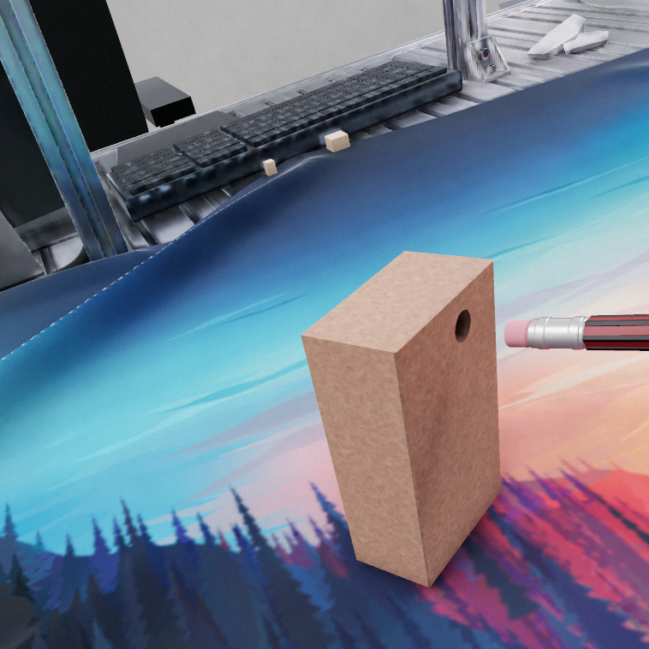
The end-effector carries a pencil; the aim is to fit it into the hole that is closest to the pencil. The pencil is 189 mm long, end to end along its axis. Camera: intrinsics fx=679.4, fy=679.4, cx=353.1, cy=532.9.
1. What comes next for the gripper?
Swing the pencil's tail end 8 deg toward the bottom of the picture and 5 deg away from the viewer, pivoting on its leading end. Move the pencil 0.31 cm away from the viewer. Then slide it straight in.

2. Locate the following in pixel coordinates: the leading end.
(508, 333)

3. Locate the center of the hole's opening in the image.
(462, 326)

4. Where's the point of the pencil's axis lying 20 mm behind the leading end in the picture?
(581, 333)

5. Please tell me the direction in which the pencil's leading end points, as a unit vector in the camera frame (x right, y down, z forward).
[-0.77, -0.17, 0.61]

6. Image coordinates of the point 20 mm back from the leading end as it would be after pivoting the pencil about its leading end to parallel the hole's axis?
(581, 344)

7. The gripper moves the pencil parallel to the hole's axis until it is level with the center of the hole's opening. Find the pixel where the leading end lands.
(458, 325)
